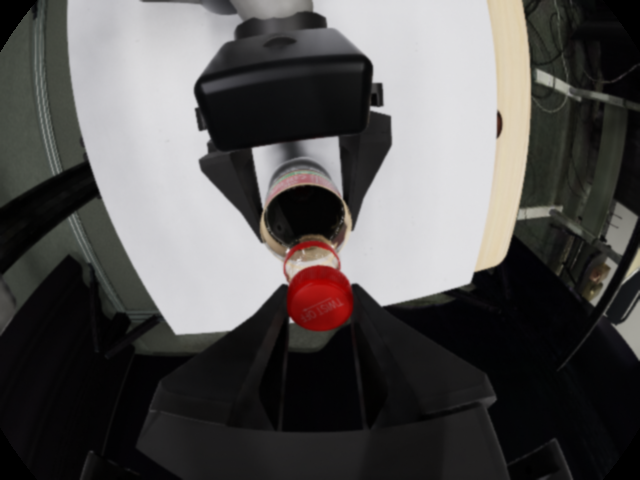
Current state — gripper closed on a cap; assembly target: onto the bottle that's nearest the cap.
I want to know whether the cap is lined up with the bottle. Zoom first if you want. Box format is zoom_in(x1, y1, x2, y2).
zoom_in(270, 220, 380, 330)
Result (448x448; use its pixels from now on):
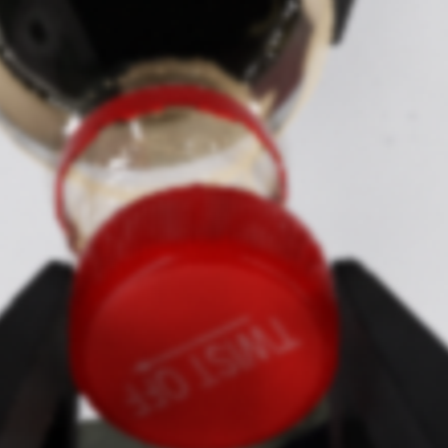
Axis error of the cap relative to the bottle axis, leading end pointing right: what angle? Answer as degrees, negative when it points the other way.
5
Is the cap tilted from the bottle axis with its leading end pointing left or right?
right
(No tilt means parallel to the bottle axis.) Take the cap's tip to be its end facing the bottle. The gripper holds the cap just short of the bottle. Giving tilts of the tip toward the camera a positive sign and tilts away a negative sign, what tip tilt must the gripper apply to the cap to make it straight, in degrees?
+7°
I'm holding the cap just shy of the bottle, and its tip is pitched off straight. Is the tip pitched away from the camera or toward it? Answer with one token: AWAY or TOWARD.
AWAY
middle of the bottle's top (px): [180, 259]
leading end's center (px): [202, 294]
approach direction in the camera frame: [-0.11, -0.50, 0.86]
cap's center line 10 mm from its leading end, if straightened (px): [213, 354]
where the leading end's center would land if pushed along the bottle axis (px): [196, 257]
